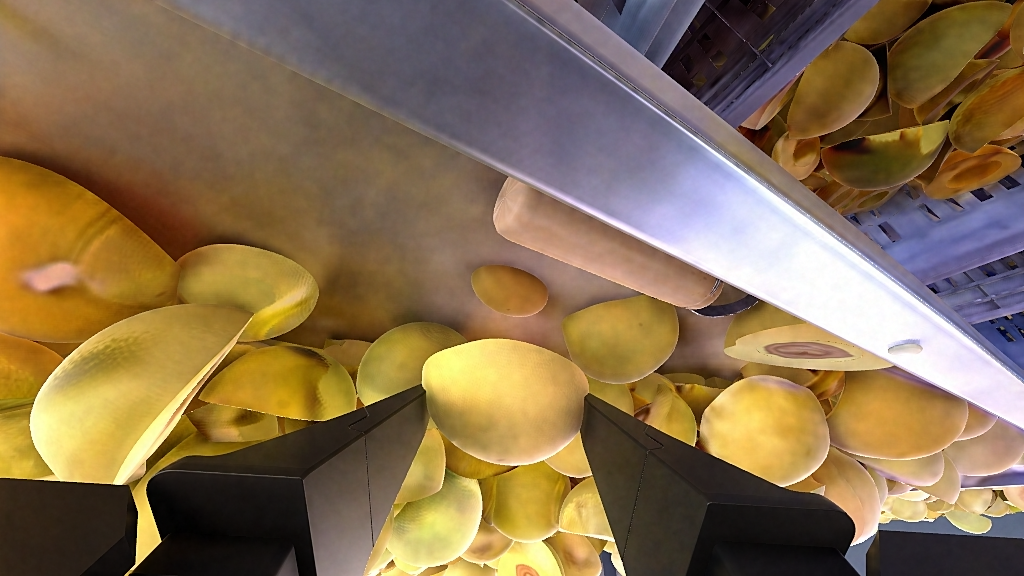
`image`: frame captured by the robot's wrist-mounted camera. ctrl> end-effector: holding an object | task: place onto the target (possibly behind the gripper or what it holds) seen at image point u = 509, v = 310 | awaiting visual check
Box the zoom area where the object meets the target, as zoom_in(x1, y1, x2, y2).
zoom_in(360, 230, 630, 500)
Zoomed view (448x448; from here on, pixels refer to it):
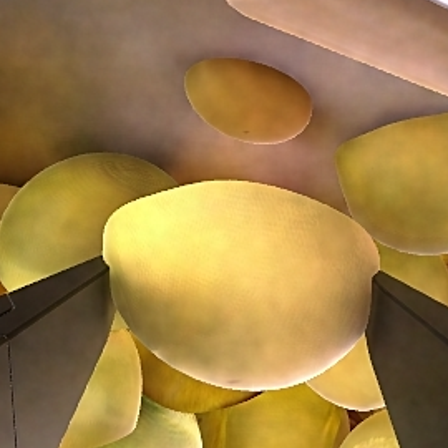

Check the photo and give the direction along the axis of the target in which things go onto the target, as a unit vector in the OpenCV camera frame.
[0.00, -0.82, 0.58]

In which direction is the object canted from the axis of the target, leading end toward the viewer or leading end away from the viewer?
away

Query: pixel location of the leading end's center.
(244, 256)

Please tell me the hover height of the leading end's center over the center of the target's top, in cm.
3.38

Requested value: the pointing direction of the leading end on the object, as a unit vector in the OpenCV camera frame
[0.01, -0.72, 0.69]

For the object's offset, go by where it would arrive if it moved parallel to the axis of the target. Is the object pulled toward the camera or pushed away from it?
pushed

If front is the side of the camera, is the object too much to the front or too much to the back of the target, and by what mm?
Too much to the back, 3.2 mm.

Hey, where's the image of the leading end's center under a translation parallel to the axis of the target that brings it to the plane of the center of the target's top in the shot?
(245, 138)

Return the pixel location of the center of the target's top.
(248, 133)

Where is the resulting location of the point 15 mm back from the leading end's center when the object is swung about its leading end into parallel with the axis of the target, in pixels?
(244, 319)

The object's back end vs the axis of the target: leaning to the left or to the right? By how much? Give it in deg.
1 degree left

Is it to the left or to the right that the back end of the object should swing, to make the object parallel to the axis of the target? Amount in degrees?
1 degree right

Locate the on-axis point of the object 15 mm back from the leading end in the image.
(243, 316)

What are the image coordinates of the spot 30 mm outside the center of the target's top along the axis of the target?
(248, 236)
